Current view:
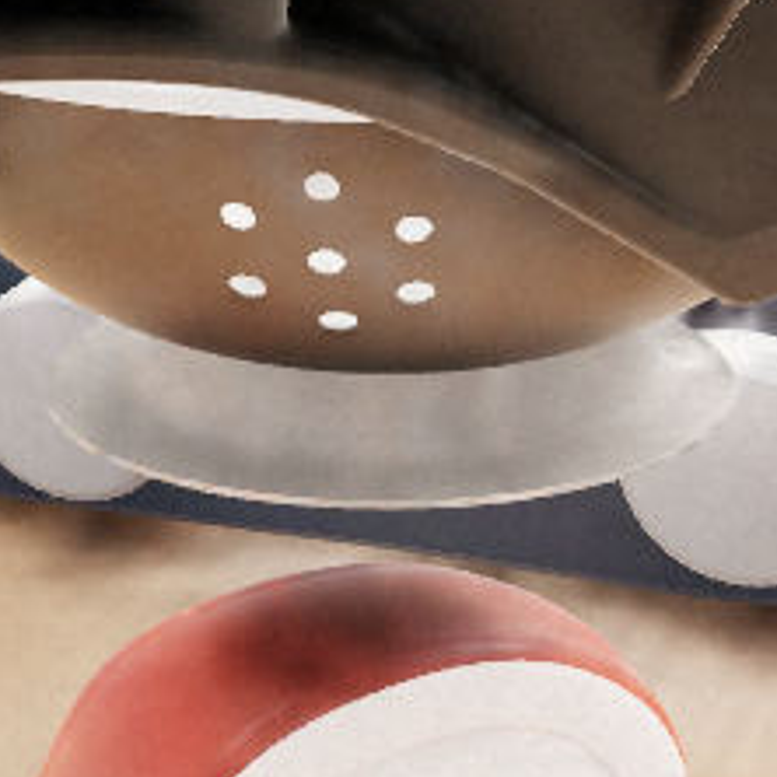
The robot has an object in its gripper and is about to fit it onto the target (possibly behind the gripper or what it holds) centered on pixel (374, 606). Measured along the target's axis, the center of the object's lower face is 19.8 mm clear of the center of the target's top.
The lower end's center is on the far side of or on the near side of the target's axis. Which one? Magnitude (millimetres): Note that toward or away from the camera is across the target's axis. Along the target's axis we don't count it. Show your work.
Lower end at [393, 383], target at [374, 606]
Gap along the axis ≈ 19.8 mm
Pushed straight on, it lands at [394, 589]
Its miss has a component of 17.4 px to the far side
Scale that way ≈ 4.6 px/mm
Offset = 17.4 / 4.6 = 3.8 mm
Answer: 3.8 mm to the far side

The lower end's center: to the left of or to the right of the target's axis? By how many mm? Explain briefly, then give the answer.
Lower end at [393, 383], target at [374, 606]
Gap along the axis ≈ 19.8 mm
Pushed straight on, it lands at [394, 589]
Its miss has a component of 20.8 px right
Scale that way ≈ 11.15 px/mm
Offset = 20.8 / 11.15 = 1.9 mm
Answer: 1.9 mm right
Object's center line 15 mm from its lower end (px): [392, 220]
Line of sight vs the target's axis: 65 degrees
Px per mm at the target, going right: 11.2
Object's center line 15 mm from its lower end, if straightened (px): [392, 220]
